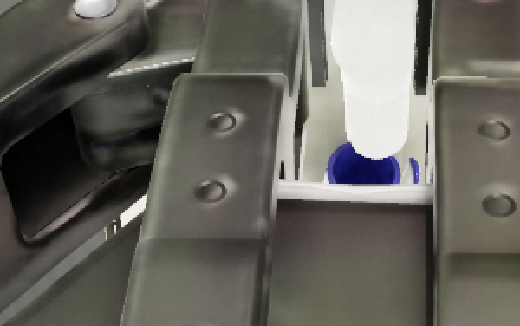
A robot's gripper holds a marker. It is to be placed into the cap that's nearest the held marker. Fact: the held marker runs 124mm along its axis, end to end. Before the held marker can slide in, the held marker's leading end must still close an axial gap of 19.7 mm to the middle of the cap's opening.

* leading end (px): (376,131)
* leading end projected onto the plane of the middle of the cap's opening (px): (364,179)
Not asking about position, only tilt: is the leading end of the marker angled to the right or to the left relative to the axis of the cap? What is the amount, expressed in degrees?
right, 8 degrees
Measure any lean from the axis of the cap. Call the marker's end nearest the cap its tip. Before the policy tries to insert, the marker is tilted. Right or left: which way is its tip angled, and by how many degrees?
Right, 8 degrees
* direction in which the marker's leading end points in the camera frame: [0.05, 0.50, 0.87]
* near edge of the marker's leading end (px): (370,158)
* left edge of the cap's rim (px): (333,163)
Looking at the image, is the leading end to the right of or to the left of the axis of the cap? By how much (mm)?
right, 0.5 mm
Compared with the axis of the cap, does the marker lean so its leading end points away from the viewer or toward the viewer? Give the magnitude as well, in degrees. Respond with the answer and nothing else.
away, 3 degrees
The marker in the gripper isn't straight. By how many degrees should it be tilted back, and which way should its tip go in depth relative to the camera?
3°, tip toward the camera
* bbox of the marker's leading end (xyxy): [346, 106, 407, 158]
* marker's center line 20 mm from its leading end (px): (376,76)
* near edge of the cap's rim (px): (356,198)
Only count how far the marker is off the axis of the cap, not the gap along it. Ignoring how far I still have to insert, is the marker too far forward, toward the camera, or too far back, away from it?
It's too far forward.
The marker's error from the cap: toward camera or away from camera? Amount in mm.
Toward camera, 1.8 mm.
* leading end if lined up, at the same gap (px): (376,123)
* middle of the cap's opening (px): (363,171)
